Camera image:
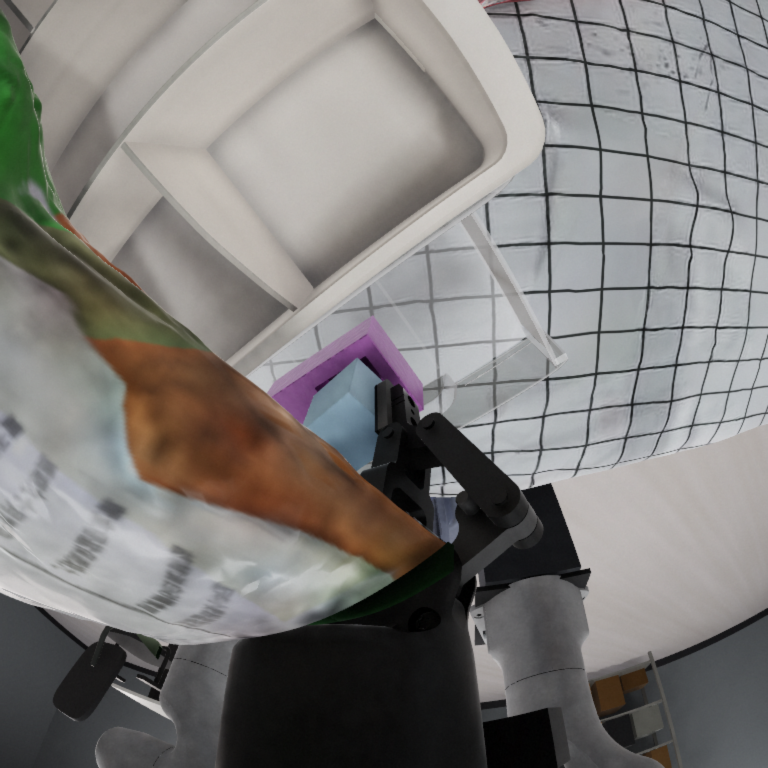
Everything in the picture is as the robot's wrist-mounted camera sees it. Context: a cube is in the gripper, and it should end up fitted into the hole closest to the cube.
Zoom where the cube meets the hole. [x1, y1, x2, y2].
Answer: [270, 320, 450, 500]
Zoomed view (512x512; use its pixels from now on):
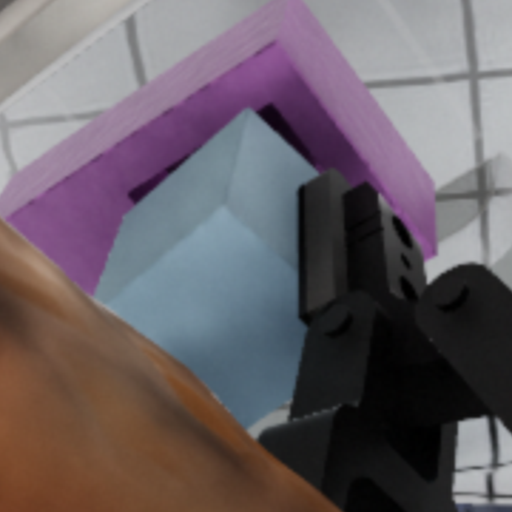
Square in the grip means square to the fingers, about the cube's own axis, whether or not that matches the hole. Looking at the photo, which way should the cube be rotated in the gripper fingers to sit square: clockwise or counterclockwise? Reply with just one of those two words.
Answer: clockwise
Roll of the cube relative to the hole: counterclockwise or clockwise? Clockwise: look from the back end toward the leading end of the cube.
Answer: counterclockwise
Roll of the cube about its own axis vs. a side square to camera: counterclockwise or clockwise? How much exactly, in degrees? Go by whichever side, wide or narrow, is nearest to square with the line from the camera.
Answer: 34.7 deg clockwise
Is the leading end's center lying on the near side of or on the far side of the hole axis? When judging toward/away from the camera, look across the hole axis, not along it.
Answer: near side
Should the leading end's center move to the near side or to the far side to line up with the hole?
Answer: far side
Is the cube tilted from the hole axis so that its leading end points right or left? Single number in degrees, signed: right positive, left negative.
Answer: -1.4
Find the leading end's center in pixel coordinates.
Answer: (249, 221)
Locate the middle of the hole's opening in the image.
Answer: (251, 217)
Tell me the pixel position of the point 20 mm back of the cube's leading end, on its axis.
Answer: (237, 281)
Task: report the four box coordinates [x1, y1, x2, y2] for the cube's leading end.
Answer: [123, 105, 378, 324]
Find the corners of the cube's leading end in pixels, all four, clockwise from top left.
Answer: (123, 215), (248, 105), (378, 227), (251, 324)
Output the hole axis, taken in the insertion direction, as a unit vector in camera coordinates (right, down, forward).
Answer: [0.07, -0.47, 0.88]
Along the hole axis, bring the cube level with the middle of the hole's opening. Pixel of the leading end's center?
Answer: (254, 200)
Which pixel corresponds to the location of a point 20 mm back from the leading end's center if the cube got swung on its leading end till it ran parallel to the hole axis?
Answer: (235, 278)
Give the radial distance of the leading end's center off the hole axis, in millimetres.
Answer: 4
